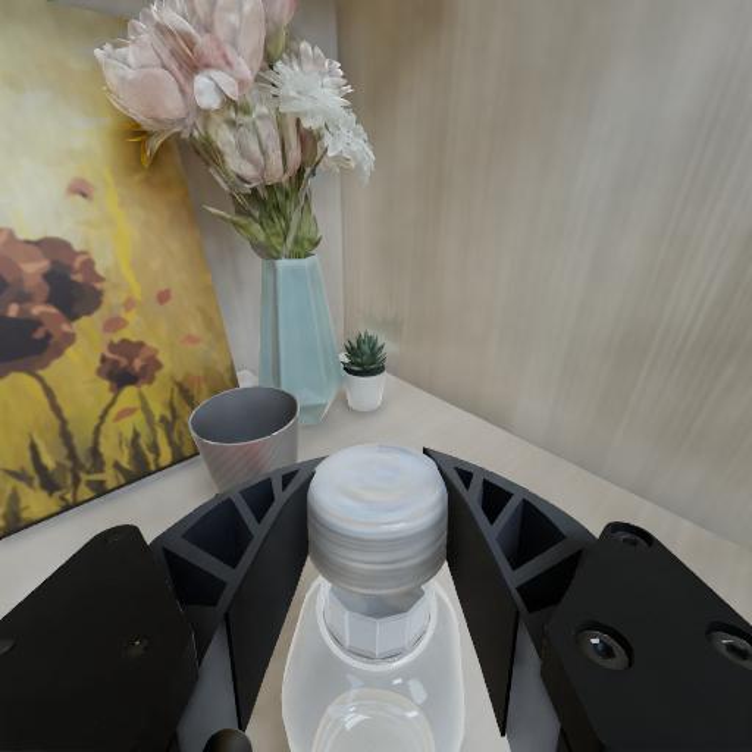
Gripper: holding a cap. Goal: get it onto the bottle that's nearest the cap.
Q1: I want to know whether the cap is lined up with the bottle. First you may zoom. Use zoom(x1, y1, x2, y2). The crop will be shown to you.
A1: zoom(270, 420, 520, 670)
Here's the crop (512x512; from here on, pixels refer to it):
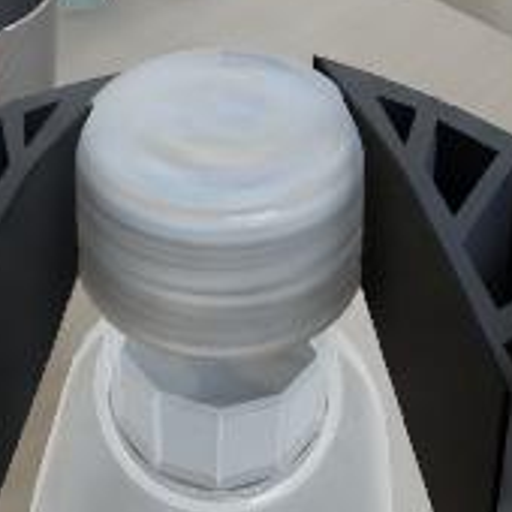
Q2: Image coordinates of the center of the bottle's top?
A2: (220, 292)
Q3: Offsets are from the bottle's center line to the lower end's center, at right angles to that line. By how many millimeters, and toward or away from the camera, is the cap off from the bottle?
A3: 1.9 mm away from the camera.
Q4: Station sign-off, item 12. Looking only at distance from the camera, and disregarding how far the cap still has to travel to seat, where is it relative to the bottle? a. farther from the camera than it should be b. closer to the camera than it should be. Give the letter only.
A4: a
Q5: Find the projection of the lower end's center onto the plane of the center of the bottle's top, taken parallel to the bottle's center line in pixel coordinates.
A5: (220, 281)
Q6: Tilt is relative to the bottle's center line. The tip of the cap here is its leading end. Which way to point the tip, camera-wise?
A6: Away from the camera.
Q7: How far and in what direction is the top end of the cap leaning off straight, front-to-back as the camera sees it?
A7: 9° away from the camera
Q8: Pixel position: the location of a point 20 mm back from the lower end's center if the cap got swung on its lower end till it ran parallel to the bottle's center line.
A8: (223, 135)
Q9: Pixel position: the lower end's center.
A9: (221, 238)
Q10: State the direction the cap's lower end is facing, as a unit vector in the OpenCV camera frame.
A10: [0.01, 0.94, 0.33]
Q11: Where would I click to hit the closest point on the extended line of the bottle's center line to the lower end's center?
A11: (222, 249)
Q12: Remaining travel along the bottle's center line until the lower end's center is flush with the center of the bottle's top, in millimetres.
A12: 9.4 mm
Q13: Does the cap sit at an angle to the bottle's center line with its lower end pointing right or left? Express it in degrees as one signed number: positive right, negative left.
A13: 1
